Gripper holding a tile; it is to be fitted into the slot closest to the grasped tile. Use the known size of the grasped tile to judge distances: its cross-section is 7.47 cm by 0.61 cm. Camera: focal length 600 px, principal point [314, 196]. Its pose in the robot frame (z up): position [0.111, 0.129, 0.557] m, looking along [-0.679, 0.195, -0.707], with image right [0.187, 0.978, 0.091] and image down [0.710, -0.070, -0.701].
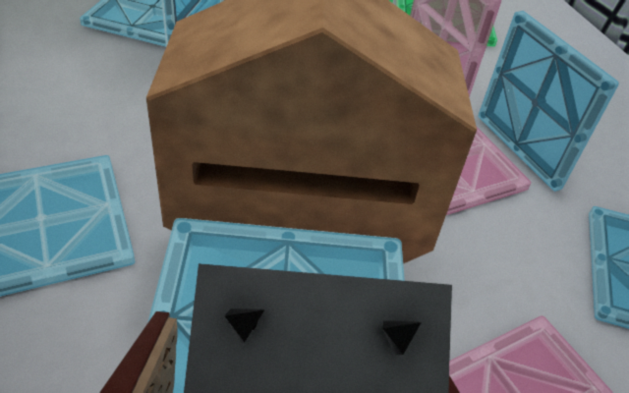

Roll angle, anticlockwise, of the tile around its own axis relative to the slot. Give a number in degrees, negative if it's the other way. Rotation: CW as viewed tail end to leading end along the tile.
-1
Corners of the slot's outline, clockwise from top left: [191, 161], [420, 183], [413, 204], [193, 184]
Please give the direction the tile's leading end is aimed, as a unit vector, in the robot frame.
[-0.98, 0.22, 0.02]
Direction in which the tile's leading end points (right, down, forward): [0.03, -0.72, 0.69]
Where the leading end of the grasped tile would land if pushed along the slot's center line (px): [292, 188]
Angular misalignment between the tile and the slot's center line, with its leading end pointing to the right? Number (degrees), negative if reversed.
0
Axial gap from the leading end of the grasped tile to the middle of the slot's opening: 21 mm
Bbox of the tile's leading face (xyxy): [176, 216, 399, 248]
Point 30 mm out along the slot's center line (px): [300, 249]
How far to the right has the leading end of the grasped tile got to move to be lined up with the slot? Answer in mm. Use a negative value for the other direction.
4
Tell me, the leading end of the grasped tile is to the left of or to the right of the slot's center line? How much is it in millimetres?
4 mm left
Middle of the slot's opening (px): [305, 183]
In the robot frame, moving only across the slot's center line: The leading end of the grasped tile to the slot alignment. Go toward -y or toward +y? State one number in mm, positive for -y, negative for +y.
-4
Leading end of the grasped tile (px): [288, 232]
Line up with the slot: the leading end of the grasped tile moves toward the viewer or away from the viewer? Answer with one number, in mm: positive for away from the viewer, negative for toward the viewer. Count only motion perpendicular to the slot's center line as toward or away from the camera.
-3
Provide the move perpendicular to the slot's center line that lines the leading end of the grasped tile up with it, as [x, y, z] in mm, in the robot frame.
[1.0, 4.2, 2.9]
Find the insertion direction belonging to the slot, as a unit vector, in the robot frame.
[-0.97, 0.23, 0.00]
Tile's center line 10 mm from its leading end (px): [286, 256]
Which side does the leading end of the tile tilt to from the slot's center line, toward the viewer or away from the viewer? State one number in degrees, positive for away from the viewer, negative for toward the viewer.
-1
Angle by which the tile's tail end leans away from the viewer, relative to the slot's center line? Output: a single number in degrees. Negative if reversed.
1
